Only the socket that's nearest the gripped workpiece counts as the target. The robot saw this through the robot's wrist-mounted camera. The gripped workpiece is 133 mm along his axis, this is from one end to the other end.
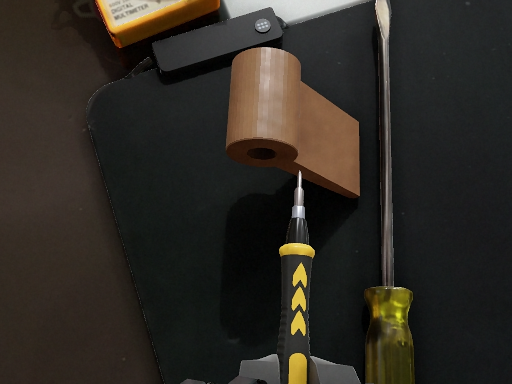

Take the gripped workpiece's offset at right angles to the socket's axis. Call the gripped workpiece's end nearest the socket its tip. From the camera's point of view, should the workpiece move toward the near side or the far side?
Toward the far side.

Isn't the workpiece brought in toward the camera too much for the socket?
Yes

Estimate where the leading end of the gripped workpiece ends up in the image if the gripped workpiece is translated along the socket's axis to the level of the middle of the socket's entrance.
(300, 149)

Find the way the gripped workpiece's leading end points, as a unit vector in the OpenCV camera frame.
[0.06, -0.95, 0.31]

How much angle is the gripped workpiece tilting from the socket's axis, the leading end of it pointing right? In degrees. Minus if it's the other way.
0

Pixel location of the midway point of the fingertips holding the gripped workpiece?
(292, 362)

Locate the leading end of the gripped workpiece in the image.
(299, 170)

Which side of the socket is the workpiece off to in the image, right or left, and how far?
Right, 17 mm

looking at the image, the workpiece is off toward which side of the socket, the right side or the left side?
the right side

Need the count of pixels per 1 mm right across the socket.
2.2

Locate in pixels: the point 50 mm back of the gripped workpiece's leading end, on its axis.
(295, 286)
